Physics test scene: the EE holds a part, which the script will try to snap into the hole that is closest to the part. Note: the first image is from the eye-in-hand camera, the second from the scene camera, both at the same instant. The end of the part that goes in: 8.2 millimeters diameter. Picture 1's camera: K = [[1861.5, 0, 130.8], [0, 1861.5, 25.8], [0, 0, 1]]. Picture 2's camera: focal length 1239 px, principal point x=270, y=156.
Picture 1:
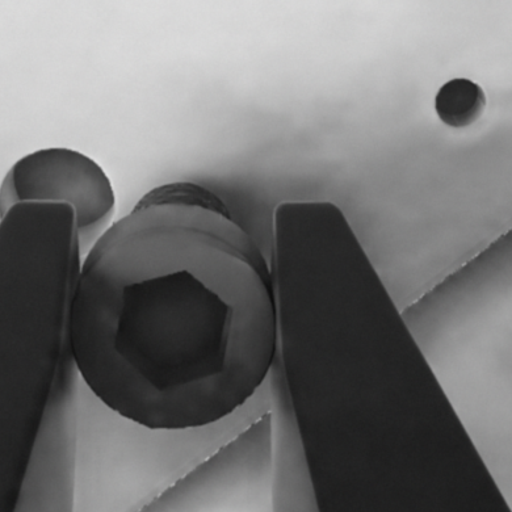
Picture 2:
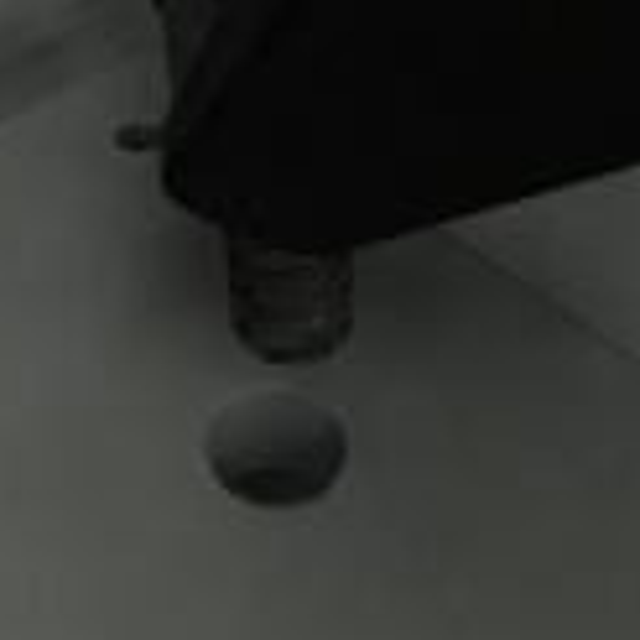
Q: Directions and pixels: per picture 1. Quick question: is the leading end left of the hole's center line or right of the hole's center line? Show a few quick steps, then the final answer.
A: Leading end at x=179, y=234, hole at x=57, y=205
Gap along the axis ≈ 0.5 mm
Pushed straight in, it lands at x=180, y=232
Its miss has a component of 126.0 px right
Scale that way ≈ 12.96 px/mm
Offset = 126.0 / 12.96 = 9.7 mm
Answer: right
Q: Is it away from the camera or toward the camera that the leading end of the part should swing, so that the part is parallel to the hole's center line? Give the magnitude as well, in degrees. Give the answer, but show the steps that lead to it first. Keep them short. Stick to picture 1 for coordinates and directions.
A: Leading end at x=179, y=234
20 mm back along its center line: x=175, y=298
If it were straight, that would be at x=171, y=316
The difference has a component of 18.2 px toward the camera
At about 14.52 px/mm, that's 18.2 / 14.52 = 1.3 mm
Its back end leans asin(1.3 / 20) = 4° that way, so its leading end points away from the camera
Answer: toward, 4°
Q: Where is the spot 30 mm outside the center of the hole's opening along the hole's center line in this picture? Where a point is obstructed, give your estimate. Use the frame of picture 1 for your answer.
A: x=11, y=330
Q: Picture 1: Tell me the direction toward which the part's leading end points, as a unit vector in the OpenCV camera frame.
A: [0.04, -0.10, 0.99]
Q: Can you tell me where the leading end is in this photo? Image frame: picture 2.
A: x=291, y=323
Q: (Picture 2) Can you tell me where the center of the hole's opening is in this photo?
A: x=275, y=443
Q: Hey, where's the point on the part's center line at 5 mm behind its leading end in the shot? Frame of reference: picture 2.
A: x=289, y=273
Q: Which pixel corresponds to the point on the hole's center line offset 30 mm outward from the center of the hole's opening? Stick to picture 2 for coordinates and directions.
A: x=290, y=74
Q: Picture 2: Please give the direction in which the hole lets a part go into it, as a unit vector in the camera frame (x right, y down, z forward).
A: [-0.02, 0.74, 0.67]
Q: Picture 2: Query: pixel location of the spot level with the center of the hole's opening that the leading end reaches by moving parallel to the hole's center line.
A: x=291, y=327
